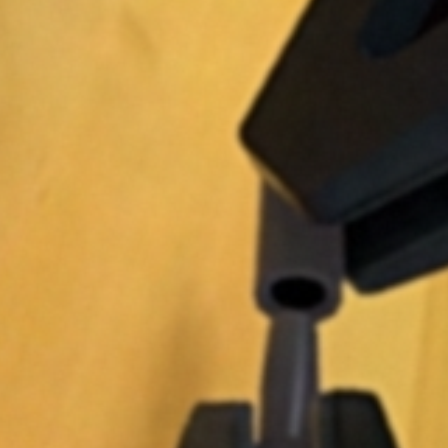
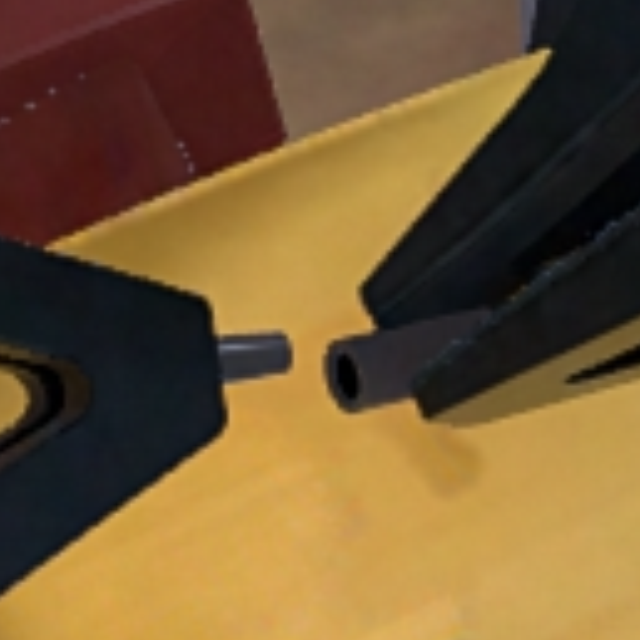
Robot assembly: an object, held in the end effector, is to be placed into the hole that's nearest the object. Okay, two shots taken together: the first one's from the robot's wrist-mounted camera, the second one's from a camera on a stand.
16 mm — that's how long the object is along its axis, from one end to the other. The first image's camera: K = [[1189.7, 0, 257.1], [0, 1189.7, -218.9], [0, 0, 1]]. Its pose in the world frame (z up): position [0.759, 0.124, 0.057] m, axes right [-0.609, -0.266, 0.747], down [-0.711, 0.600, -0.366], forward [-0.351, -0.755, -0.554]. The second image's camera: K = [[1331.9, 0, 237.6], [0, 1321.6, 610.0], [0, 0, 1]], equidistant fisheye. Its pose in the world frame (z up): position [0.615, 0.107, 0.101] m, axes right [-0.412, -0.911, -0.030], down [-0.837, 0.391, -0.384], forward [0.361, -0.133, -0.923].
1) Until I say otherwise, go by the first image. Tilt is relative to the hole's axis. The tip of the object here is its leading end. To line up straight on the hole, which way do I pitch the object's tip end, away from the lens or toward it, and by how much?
Toward the lens, 5.0°
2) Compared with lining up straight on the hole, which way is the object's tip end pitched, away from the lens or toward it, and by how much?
Away from the lens, 5.0°
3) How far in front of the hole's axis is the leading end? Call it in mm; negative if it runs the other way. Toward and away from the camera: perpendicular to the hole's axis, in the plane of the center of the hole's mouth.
4.1
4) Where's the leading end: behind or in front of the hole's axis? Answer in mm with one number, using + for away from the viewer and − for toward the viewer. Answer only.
-4.1
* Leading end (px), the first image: [292, 330]
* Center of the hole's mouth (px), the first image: [298, 297]
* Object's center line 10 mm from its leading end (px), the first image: [287, 434]
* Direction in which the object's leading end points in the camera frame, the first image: [0.07, -0.41, 0.91]
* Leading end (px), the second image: [282, 352]
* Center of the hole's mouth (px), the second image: [344, 377]
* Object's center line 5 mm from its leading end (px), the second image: [240, 357]
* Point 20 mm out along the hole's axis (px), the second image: [175, 418]
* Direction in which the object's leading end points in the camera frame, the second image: [0.90, -0.20, 0.38]
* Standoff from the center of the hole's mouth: 6.5 mm
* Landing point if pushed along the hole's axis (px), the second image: [335, 340]
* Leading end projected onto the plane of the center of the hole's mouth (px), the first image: [295, 267]
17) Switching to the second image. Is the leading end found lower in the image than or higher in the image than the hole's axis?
Higher
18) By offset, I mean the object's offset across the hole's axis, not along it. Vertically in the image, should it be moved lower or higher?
Lower
